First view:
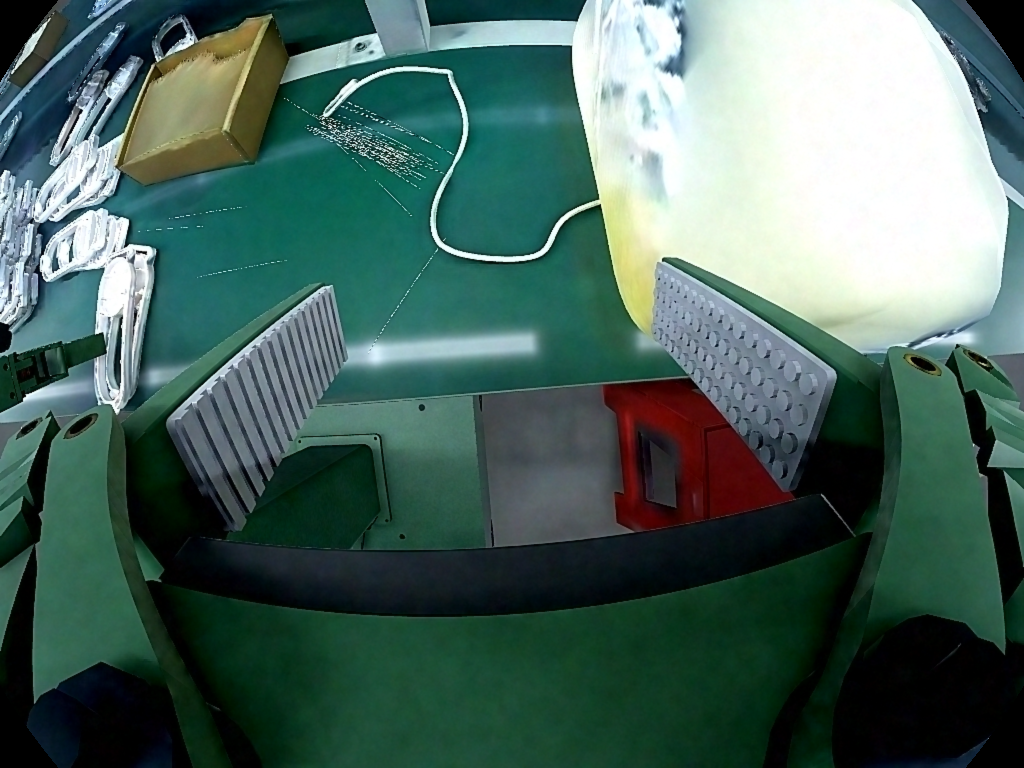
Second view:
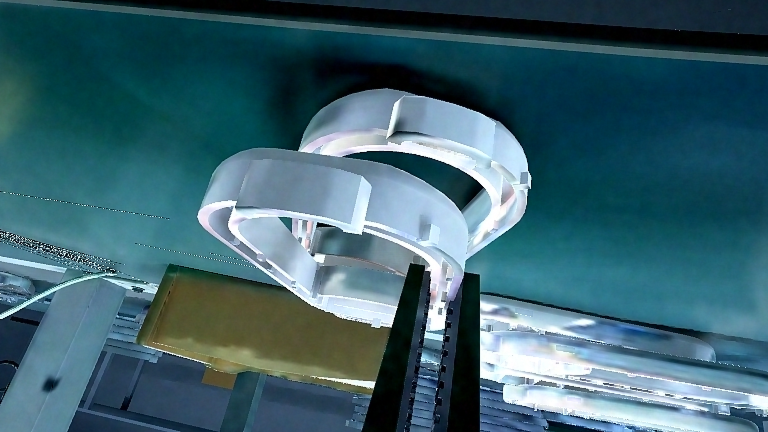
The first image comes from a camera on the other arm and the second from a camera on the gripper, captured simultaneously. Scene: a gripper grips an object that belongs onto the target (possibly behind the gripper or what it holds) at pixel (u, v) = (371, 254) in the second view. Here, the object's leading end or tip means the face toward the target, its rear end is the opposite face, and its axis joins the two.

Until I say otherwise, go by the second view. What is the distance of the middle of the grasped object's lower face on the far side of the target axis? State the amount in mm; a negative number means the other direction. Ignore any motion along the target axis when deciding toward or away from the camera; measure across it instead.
-11.2
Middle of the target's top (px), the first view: [122, 322]
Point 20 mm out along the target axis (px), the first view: [109, 321]
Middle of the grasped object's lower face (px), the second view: [367, 258]
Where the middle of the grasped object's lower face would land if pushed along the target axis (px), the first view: [122, 333]
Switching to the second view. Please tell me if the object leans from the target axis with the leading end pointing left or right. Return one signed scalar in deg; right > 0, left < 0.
0
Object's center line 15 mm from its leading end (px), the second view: [359, 299]
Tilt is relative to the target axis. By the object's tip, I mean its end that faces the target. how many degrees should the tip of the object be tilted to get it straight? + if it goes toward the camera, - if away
-4°
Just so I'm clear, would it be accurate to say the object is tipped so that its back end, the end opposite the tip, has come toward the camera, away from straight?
No
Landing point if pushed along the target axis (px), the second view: [370, 244]
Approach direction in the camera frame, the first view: [-0.02, -0.05, 1.00]
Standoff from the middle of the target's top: 5.4 mm
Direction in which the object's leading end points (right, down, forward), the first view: [-0.02, 0.01, 1.00]
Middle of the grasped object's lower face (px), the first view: [118, 332]
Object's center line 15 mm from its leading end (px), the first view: [108, 331]
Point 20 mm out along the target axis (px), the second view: [360, 304]
